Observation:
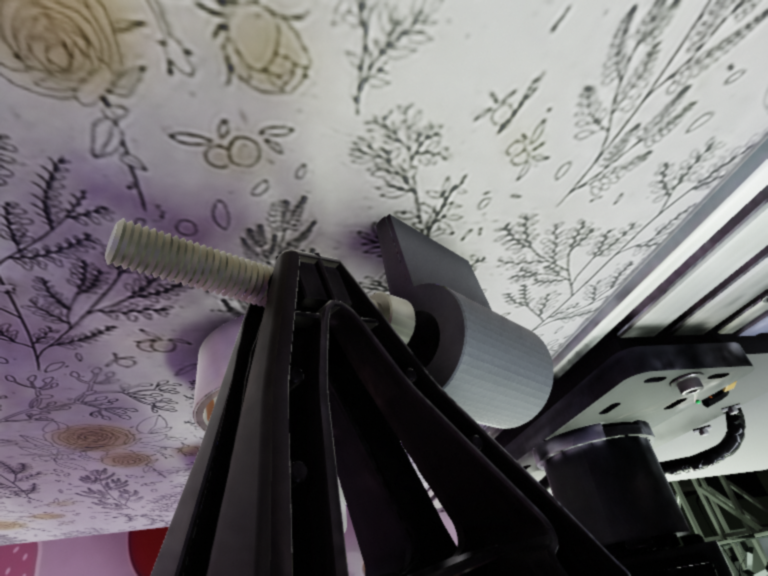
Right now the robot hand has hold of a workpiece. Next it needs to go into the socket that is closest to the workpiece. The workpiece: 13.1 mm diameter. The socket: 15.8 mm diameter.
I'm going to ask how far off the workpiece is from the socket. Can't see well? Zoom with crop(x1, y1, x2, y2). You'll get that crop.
crop(160, 150, 510, 500)
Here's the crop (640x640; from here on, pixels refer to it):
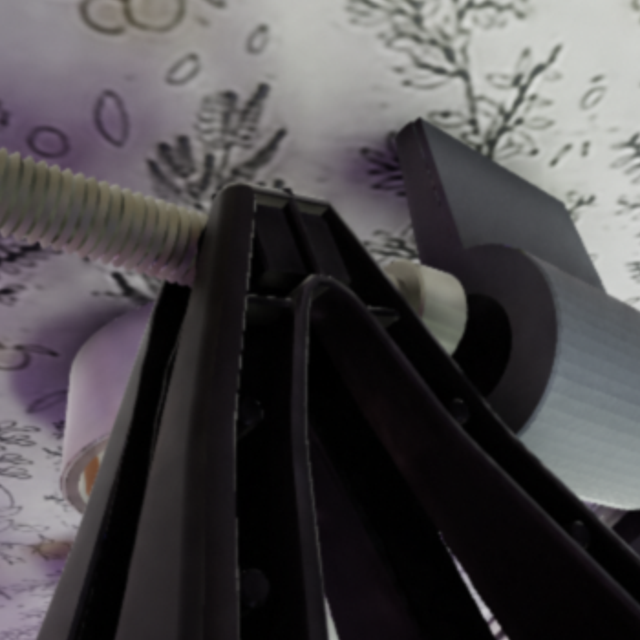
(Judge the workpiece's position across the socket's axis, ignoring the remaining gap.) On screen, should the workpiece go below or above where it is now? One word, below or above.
below
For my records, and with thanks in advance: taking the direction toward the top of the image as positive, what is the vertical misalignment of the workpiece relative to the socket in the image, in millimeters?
+2.1 mm
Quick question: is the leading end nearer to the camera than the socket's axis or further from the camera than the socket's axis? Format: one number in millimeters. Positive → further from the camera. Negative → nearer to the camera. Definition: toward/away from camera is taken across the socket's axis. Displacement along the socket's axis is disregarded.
2.4
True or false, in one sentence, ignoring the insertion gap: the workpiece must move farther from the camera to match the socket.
False, it must not move farther from the camera.
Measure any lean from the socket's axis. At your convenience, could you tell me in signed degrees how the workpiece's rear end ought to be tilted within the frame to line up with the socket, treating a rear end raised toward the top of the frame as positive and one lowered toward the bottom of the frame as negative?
+4°
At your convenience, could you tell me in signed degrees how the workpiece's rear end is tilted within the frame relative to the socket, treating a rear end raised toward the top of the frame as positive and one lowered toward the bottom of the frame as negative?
-4°
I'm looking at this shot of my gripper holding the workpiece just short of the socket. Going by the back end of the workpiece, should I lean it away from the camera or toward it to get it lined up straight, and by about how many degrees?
Toward the camera, 4°
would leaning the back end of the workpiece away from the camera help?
no
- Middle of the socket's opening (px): (465, 350)
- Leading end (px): (436, 322)
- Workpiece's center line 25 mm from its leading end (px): (273, 273)
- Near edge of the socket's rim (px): (506, 366)
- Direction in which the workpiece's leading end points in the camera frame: [0.77, 0.27, 0.58]
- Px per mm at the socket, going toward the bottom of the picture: 7.5
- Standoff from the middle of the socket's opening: 4.4 mm
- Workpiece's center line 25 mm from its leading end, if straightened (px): (285, 263)
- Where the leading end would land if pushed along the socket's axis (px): (459, 331)
